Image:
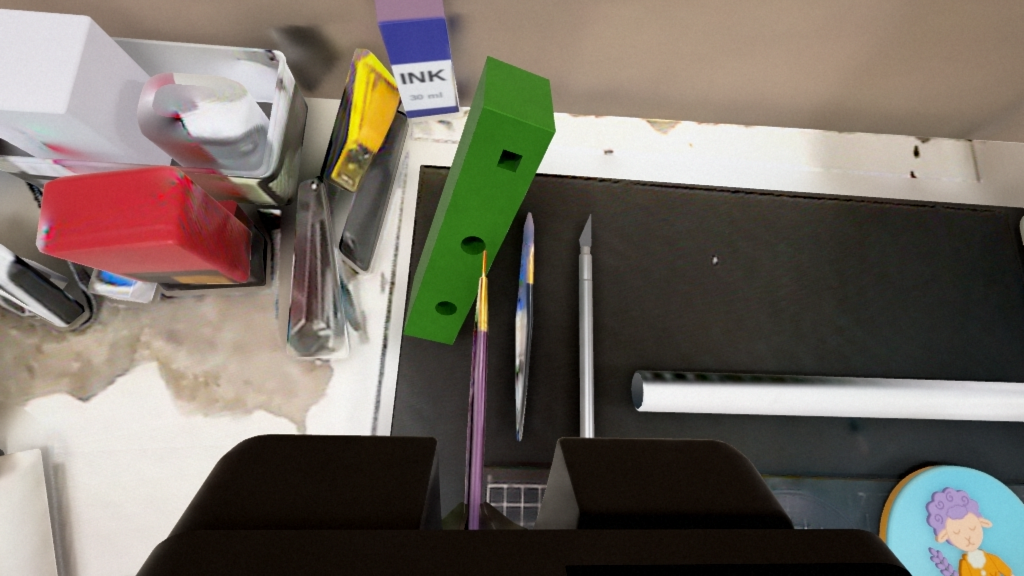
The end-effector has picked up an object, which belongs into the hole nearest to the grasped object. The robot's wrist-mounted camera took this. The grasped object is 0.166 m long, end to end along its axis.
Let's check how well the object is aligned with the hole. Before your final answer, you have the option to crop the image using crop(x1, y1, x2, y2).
crop(420, 200, 530, 310)
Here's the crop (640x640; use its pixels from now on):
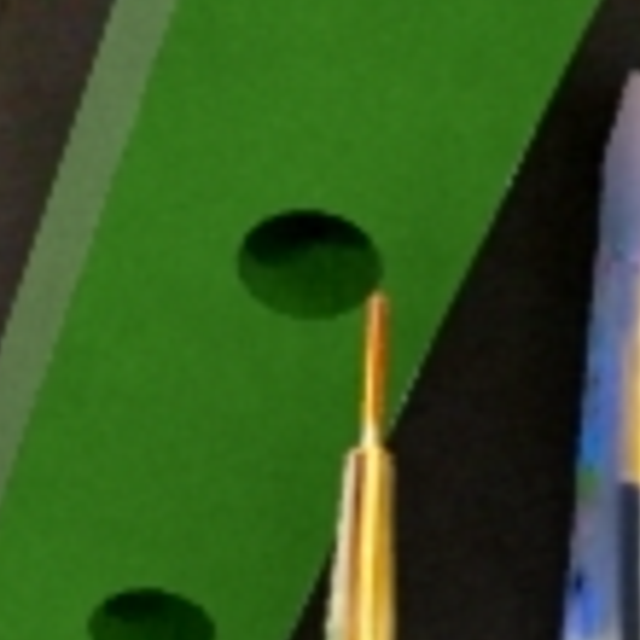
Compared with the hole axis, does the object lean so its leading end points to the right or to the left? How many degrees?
1 degree left
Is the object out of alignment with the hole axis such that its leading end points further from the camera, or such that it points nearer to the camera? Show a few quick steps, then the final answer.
If it were straight, the object would be seen about 42° from end-on
It's seen about 56° from end-on
Its tail end leans 56 - 42 = 14° further from the camera, so its leading end points nearer to the camera
So: Nearer
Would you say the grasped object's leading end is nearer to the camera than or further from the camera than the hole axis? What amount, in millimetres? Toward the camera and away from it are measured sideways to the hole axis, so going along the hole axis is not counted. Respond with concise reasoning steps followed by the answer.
Leading end at (378, 299), hole at (309, 265)
Gap along the axis ≈ 6.4 mm
Pushed straight in, it lands at (381, 239)
Its miss has a component of 31.0 px nearer to the camera
Scale that way ≈ 10.2 px/mm
Offset = 31.0 / 10.2 = 3.0 mm
So: 3.0 mm nearer
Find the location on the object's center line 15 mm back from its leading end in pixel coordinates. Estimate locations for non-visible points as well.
(369, 480)
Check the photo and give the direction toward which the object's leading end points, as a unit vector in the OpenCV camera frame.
[0.01, -0.87, 0.49]
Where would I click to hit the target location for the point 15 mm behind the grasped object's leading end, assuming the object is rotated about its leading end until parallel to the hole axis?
(370, 448)
